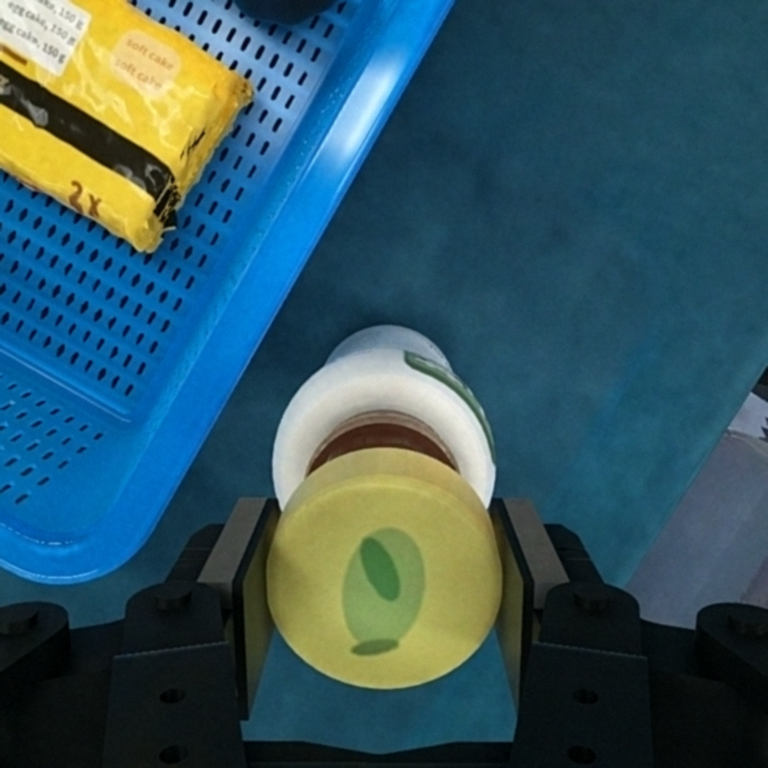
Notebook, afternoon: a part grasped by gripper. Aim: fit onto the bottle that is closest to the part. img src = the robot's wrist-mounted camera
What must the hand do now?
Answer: Tilt the part's rear end 10° toward the top of the picture, pivoting on its leading end. Shift the part 1 mm to the left and 4 mm toward the bottom of the picture. Then guide it straight on.

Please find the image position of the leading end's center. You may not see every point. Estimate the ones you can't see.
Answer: [385, 547]

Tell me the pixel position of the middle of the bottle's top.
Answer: [381, 514]

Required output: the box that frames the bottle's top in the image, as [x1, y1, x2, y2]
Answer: [308, 441, 455, 585]

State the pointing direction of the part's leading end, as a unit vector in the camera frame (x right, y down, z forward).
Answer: [0.02, -0.28, 0.96]

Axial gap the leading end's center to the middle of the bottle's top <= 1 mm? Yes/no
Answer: no

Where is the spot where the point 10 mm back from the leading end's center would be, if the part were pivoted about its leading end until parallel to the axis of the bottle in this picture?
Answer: [384, 565]

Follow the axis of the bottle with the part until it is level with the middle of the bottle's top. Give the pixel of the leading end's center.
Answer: [386, 495]

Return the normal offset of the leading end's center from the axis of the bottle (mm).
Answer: 5
